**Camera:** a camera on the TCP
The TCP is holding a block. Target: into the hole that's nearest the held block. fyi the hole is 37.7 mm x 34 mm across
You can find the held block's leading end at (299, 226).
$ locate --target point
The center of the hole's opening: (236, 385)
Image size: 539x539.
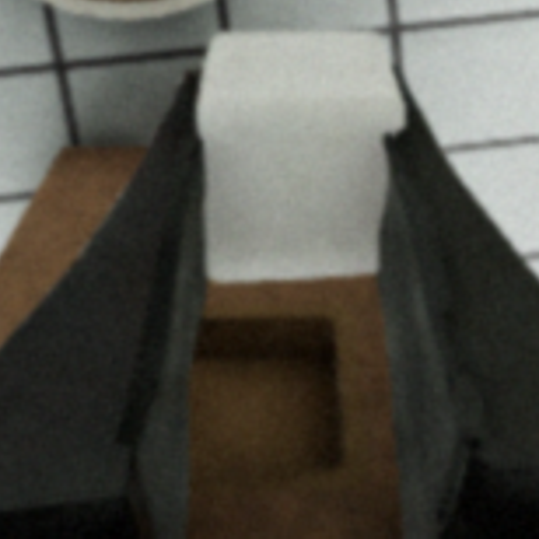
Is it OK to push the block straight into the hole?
No. Swing the block's tail end 3.5° farther from the camera, pivoting on its leading end. Shift the block 12 mm left and 5 mm closer to the camera. Then push it straight in.
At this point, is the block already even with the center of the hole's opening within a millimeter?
No
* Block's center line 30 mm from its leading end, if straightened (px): (300, 71)
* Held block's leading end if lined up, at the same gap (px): (233, 247)
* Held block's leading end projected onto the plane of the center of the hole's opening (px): (299, 360)
